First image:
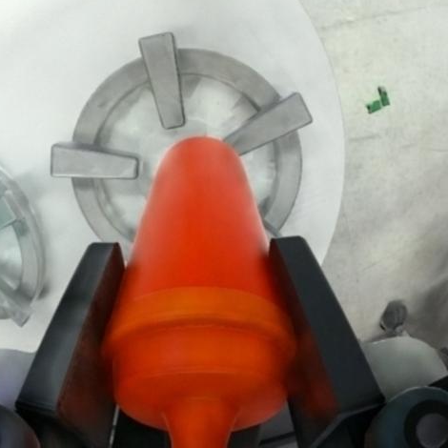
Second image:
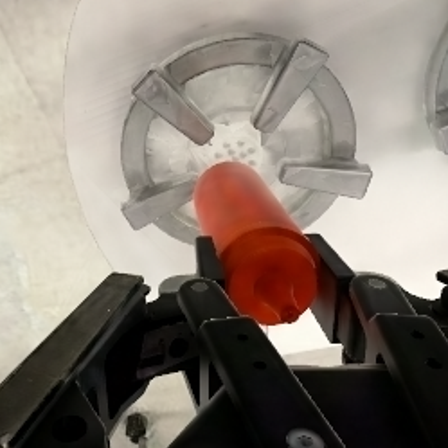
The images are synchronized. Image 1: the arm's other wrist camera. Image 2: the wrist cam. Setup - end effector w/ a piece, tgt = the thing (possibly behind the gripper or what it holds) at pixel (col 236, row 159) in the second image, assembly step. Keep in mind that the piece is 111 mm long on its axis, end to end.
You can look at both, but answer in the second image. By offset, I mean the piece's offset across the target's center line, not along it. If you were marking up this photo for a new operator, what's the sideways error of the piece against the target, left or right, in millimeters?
Left, 8.3 mm
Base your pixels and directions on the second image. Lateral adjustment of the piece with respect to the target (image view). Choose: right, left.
Right
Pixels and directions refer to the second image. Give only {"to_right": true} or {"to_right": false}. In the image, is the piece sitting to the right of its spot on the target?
{"to_right": false}
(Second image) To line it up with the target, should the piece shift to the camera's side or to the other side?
the camera's side
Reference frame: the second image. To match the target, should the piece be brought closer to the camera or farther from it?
Closer
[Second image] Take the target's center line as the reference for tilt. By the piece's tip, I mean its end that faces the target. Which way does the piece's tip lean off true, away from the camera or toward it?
Away
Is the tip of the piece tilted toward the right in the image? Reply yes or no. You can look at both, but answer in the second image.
no
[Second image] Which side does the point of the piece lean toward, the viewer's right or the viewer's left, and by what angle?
The viewer's left, 5.2°
